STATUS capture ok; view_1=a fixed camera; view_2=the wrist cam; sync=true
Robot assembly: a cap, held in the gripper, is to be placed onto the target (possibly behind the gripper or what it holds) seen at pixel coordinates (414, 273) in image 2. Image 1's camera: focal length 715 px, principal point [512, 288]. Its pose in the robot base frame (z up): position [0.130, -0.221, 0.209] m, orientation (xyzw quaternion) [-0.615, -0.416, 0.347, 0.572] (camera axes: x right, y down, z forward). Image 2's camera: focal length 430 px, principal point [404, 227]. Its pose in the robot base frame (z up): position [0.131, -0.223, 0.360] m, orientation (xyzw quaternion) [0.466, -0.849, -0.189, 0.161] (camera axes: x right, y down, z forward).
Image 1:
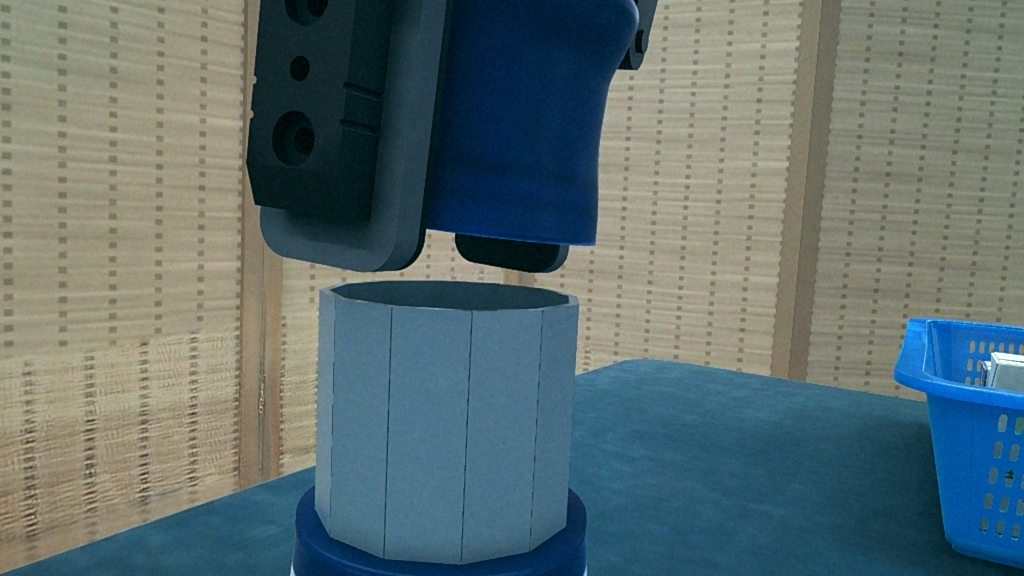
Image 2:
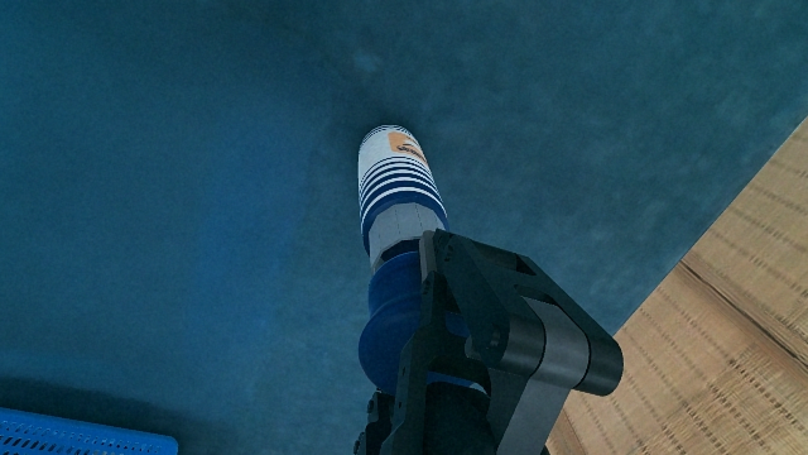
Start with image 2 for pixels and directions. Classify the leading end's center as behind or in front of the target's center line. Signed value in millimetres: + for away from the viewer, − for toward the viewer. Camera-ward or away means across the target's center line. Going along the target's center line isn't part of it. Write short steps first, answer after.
Image 2: leading end at [420, 296], target at [414, 273]
Image 1: leading end at [452, 224], target at [452, 292]
Let g be the gap along the axis, d the offset away from image 2's camera, and s the offset to the right in image 2
s ≈ 0.5 mm
In image 2 it looks 10.2 mm out along the axis: 0.57 g + 0.82 d = 10.2
In image 1 it looks 11.2 mm out along the axis: 0.99 g + 0.11 d = 11.2
Solving: g = 10.8 mm, d = 5.0 mm
Final answer: 5.0
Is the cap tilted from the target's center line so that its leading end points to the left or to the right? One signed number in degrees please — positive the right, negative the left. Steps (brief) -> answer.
Leading end at [420, 296]
10 mm back along its center line: [421, 310]
If it were straight, that would be at [423, 310]
The difference has a component of 2.0 px to the left
At about 2.35 px/mm, that's 2.0 / 2.35 = 0.9 mm
Its rear end leans asin(0.9 / 10) = 5° that way, so its leading end points to the right
Final answer: 5
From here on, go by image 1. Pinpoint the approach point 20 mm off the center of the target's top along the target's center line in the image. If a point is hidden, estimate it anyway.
[458, 165]
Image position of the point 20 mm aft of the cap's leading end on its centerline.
[468, 100]
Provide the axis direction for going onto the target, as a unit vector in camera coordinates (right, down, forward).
[-0.05, 0.99, 0.10]
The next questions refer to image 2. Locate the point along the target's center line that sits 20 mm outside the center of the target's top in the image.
[420, 300]
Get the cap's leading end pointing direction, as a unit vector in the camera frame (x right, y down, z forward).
[-0.01, -0.47, 0.89]
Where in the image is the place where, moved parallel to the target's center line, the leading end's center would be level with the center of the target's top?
[417, 282]
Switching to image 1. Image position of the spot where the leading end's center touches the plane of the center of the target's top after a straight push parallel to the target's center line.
[450, 289]
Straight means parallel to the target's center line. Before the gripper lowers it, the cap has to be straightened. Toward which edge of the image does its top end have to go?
Left
